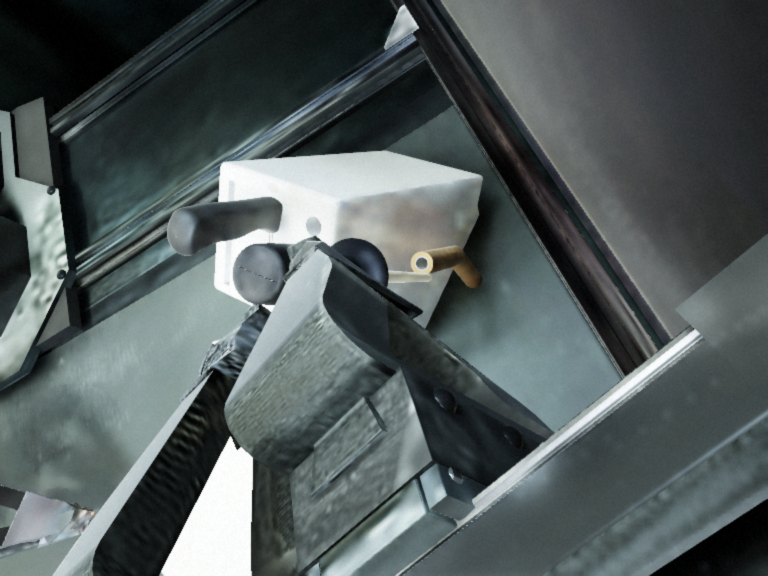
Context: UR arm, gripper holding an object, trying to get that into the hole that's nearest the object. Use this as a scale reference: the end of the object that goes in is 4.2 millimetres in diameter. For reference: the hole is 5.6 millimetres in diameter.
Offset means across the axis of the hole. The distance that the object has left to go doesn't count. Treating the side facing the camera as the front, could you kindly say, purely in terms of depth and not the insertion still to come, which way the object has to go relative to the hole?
Toward the back
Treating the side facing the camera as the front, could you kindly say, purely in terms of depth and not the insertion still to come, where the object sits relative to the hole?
In front of it
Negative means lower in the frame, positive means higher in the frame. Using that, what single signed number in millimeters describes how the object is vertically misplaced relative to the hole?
-7 mm
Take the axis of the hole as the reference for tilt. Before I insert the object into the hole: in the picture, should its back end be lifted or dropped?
Dropped
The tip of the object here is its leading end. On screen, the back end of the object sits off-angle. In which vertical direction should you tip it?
Down
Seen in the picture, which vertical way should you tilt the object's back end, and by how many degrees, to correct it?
Down, 6°
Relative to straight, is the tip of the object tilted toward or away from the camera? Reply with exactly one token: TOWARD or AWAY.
AWAY
